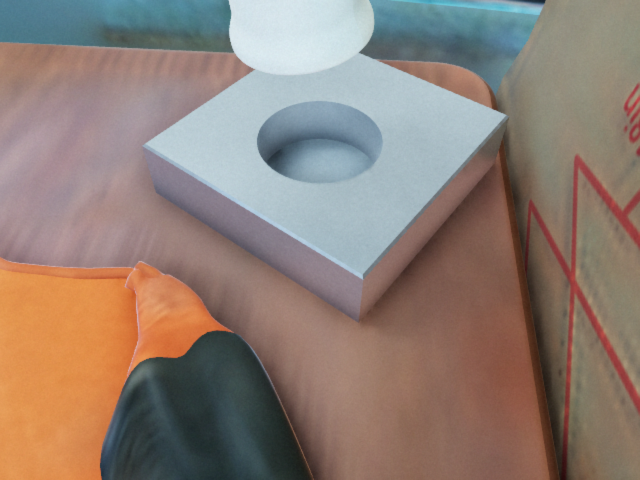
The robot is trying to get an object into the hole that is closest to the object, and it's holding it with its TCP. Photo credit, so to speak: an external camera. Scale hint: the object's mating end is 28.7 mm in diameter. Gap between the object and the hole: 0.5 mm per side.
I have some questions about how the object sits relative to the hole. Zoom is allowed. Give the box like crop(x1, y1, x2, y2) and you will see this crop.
crop(180, 0, 460, 280)
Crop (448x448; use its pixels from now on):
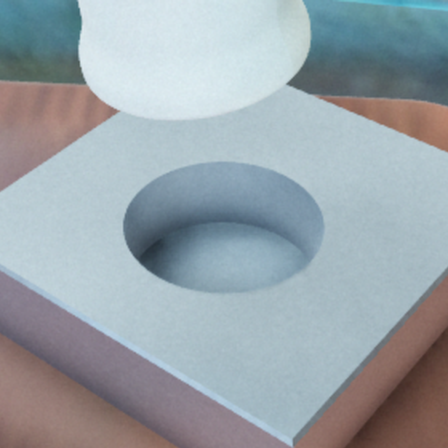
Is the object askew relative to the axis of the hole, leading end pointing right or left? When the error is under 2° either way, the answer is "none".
Right
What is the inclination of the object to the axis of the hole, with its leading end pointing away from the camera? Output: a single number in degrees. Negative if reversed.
+2
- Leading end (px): (196, 54)
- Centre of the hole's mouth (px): (223, 223)
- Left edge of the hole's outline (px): (123, 223)
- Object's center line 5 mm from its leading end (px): (190, 17)
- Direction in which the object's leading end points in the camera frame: [0.12, 0.62, 0.78]
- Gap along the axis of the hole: 27.3 mm
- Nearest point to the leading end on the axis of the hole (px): (225, 53)
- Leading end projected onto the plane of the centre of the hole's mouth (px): (199, 223)
